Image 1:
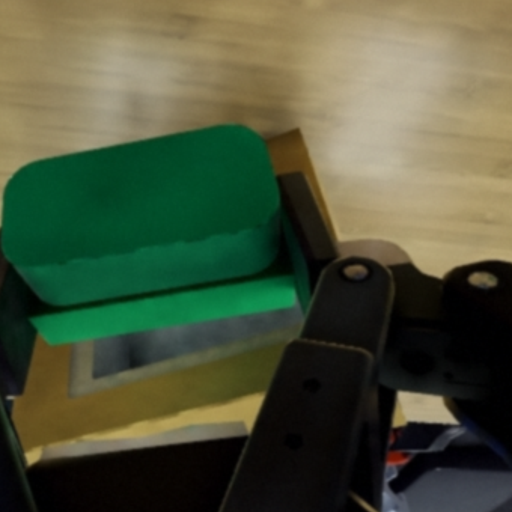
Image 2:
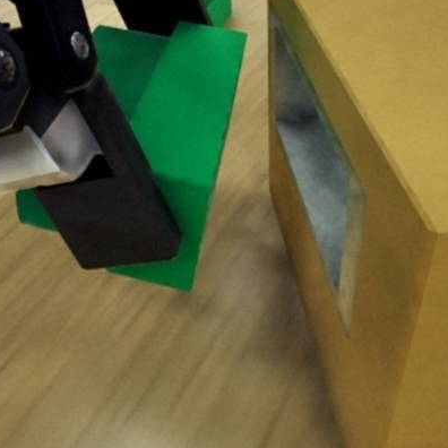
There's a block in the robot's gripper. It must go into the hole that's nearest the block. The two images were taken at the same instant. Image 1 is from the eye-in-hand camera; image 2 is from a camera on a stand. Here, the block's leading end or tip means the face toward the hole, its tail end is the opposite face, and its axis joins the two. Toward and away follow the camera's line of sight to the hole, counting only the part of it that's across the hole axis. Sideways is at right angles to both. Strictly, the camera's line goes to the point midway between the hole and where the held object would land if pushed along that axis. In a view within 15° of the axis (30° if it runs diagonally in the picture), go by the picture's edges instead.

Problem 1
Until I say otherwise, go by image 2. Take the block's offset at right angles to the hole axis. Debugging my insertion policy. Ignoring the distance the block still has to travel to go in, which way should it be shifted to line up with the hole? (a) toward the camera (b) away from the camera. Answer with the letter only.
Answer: b

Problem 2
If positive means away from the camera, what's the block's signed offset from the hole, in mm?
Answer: -1.4 mm

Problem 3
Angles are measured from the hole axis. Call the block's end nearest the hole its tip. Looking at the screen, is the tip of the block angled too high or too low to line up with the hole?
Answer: Too low

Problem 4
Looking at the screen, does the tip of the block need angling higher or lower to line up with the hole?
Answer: Higher

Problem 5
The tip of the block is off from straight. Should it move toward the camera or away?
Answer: away

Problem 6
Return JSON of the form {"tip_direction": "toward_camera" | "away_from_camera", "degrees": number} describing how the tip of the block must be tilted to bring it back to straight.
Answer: {"tip_direction": "away_from_camera", "degrees": 4}

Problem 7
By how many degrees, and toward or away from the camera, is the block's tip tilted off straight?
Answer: 4 degrees, toward the camera.

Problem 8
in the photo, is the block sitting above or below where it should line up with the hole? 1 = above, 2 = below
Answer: 1
